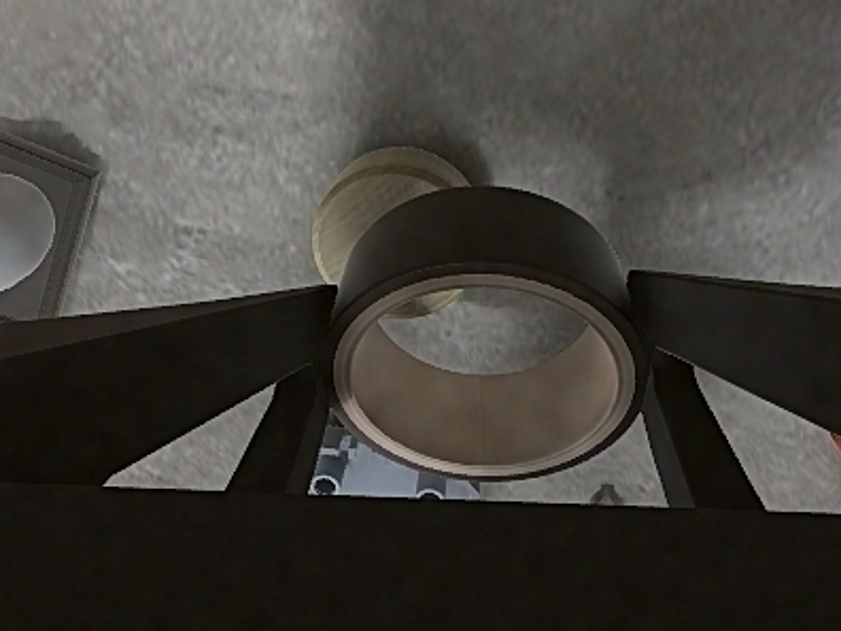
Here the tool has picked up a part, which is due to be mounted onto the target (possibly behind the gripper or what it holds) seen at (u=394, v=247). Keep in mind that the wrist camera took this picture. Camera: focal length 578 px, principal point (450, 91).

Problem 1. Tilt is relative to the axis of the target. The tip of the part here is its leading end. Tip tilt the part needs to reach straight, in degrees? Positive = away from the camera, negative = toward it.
+13°
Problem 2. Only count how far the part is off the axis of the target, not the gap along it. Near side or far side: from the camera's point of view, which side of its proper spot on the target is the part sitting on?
Far side
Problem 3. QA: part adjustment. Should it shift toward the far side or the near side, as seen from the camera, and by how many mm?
Near side, 2.7 mm
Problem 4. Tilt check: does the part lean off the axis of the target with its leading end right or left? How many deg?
Left, 2 degrees
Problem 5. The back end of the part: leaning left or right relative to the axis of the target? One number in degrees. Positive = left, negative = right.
-2
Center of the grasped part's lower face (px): (481, 298)
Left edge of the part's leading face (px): (342, 282)
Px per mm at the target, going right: 5.3
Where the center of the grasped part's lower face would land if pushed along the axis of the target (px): (481, 272)
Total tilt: 13 degrees
